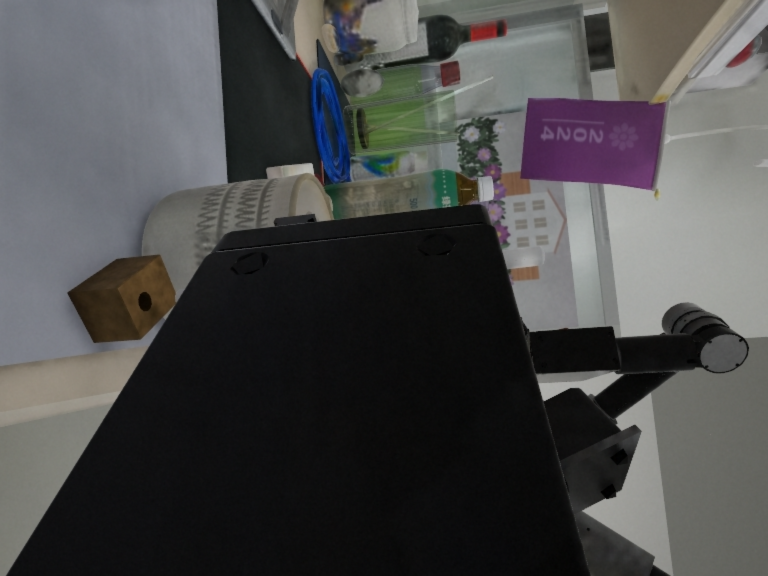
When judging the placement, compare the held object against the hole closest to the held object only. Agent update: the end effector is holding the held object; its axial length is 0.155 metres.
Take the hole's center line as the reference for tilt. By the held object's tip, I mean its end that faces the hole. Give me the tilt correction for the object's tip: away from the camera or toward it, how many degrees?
Away from the camera, 3°
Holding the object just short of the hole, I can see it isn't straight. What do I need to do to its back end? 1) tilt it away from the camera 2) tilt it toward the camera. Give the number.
2
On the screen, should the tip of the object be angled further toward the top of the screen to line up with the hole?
Yes
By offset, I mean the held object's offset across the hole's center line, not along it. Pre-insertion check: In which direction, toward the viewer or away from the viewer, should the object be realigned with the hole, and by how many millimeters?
Toward the viewer, 2.7 mm
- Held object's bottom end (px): [178, 298]
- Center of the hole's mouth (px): [145, 301]
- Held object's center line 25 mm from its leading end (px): [233, 292]
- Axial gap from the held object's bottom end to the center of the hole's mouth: 14.2 mm
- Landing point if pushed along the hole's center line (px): [149, 301]
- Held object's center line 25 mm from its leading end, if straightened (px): [232, 294]
